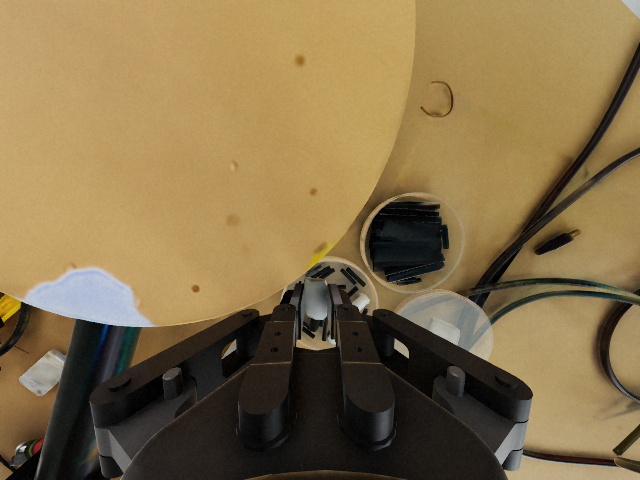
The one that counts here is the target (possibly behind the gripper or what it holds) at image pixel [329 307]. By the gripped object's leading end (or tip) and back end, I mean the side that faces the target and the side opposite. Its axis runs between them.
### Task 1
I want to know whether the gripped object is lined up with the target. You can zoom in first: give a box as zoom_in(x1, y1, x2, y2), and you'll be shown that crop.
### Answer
zoom_in(160, 150, 440, 430)
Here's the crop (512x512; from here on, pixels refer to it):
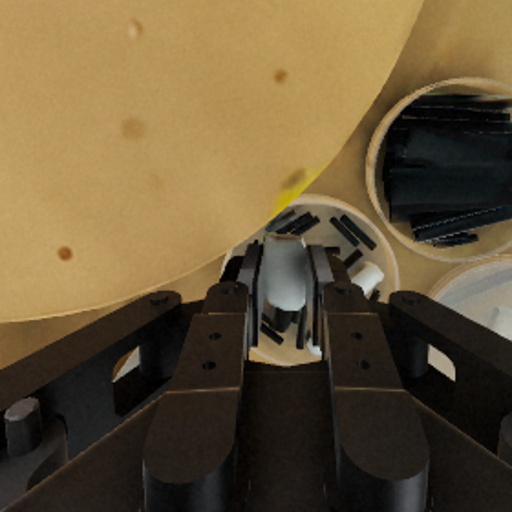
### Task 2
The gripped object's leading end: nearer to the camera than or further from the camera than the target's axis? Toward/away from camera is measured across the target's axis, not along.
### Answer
Nearer
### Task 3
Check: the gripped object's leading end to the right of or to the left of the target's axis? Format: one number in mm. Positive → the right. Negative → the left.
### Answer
-10.9
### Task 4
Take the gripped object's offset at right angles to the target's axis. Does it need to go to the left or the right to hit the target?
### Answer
right
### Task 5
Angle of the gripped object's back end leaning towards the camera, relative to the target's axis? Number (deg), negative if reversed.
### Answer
0
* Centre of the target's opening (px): [310, 288]
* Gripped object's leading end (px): [284, 267]
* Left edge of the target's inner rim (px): [223, 295]
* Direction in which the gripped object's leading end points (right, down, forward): [-0.02, -0.15, 0.99]
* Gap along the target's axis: 28.2 mm
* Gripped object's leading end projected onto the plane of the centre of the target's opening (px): [284, 243]
